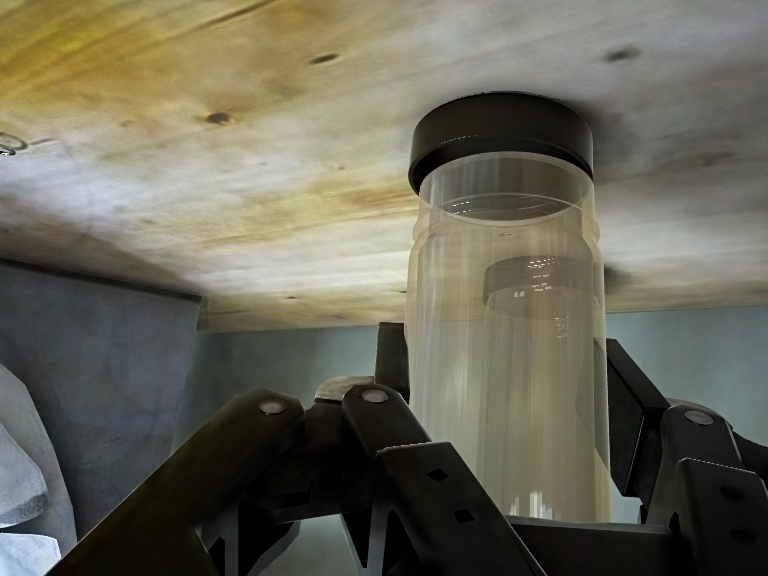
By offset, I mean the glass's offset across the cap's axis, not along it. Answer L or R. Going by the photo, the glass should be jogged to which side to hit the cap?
L
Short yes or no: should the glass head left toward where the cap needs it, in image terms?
Yes
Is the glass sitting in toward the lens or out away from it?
in
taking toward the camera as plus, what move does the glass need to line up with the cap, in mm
-5.3 mm
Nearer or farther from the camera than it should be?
nearer
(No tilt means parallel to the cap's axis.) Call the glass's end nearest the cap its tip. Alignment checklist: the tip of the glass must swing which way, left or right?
right
